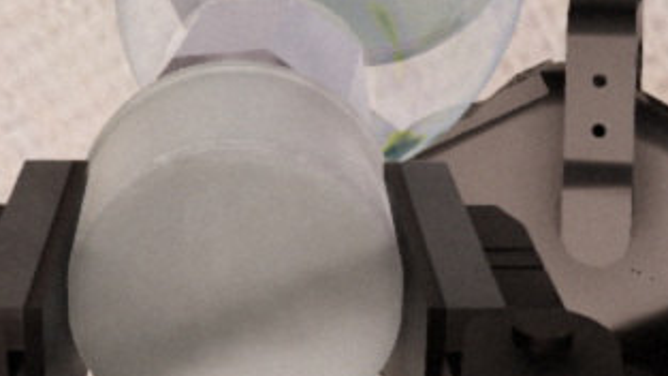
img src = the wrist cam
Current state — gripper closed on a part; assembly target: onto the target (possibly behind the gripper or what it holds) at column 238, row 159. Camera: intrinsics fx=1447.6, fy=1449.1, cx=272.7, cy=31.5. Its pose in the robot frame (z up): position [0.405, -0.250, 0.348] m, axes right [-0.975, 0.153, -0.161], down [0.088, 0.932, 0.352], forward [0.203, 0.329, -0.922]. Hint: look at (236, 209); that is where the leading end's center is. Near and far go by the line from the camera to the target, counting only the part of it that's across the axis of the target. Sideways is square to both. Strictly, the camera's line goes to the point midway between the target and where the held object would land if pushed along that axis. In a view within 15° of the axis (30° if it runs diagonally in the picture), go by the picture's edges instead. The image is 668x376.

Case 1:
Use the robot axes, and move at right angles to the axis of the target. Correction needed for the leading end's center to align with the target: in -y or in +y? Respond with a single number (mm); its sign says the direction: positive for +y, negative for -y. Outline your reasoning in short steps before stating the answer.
Move right ≈ -1.8 mm, along [-0.87, 0.49, 0.00]
Move away from the camera ≈ -3.1 mm, along [0.49, 0.87, 0.00]
y: -1.8 × 0.49 + -3.1 × 0.87 = -3.6 mm
So: -3.6
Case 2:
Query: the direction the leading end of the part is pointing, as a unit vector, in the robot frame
[0.19, 0.03, -0.98]
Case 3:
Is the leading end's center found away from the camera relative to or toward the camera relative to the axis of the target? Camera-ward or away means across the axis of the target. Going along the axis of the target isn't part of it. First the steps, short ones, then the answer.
Leading end at (236, 209), target at (238, 159)
Gap along the axis ≈ 4.8 mm
Pushed straight on, it lands at (244, 189)
Its miss has a component of 25.0 px away from the camera
Scale that way ≈ 8.0 px/mm
Offset = 25.0 / 8.0 = 3.1 mm
So: away
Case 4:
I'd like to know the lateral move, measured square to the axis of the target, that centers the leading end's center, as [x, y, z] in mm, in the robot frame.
[0.1, -3.6, 0.0]
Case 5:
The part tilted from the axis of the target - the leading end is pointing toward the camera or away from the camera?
away
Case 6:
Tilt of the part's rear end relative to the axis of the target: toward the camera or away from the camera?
toward
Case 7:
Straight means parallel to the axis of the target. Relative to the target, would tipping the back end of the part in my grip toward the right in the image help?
No
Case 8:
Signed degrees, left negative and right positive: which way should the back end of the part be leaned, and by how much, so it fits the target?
-9°
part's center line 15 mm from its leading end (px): (235, 272)
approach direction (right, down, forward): [0.16, -0.35, 0.92]
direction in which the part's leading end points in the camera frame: [-0.02, -0.30, 0.95]
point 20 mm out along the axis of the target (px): (200, 248)
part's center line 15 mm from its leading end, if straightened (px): (208, 280)
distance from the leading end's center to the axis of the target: 3.6 mm
